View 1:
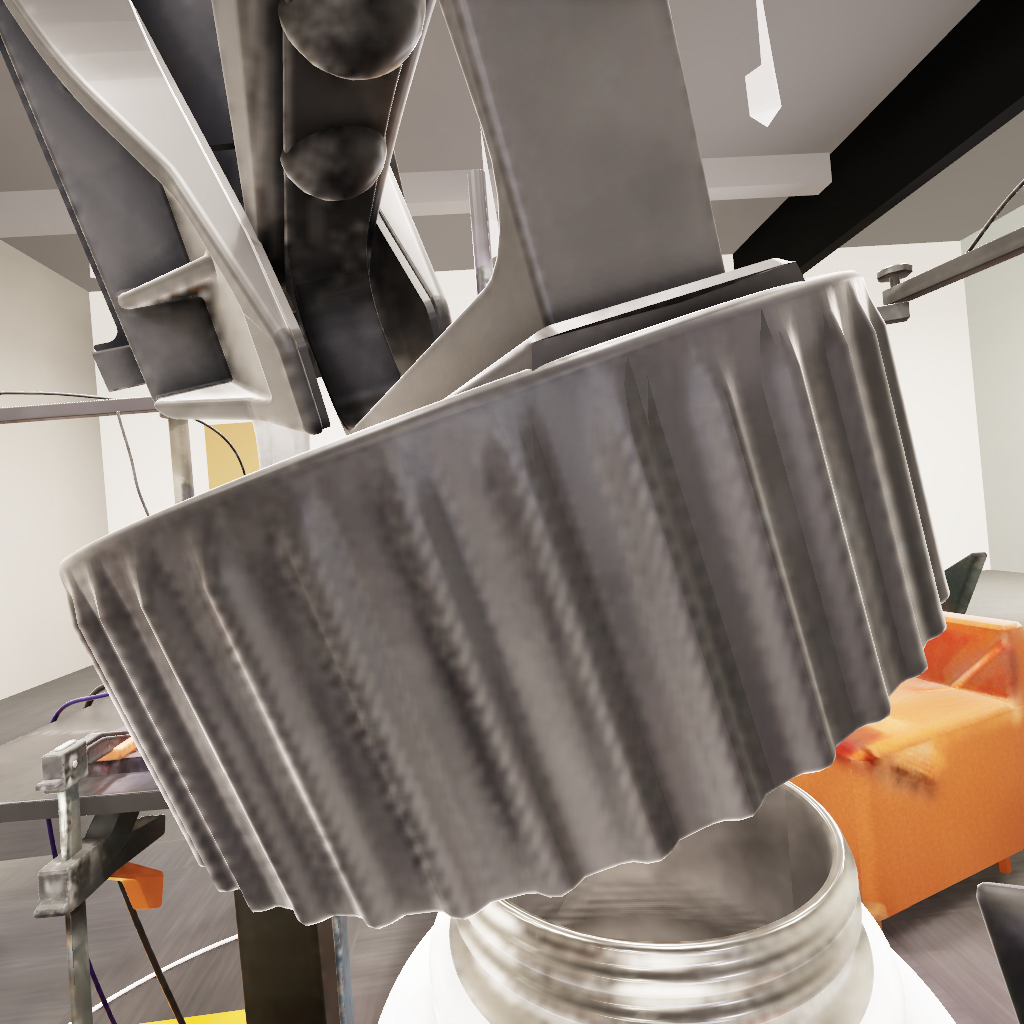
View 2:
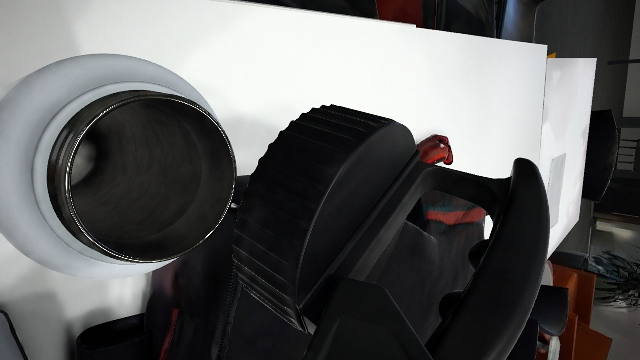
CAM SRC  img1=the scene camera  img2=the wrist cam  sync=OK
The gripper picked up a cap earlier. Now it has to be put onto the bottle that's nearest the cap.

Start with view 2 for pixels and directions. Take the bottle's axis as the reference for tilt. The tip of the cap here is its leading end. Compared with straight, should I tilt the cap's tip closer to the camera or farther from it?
Farther from the camera.

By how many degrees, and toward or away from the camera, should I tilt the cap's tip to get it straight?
15 degrees, away from the camera.

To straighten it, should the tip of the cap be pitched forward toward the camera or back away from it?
The tip should be pitched back away from the camera.

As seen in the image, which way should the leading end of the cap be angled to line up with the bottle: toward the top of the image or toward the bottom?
bottom

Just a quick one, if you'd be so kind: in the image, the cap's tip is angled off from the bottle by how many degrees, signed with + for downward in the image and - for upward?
-9°

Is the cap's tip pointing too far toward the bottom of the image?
No

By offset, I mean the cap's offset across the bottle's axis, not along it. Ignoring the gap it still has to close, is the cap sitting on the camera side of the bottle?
No

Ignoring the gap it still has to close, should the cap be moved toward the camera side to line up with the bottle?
Yes

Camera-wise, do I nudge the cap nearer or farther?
nearer
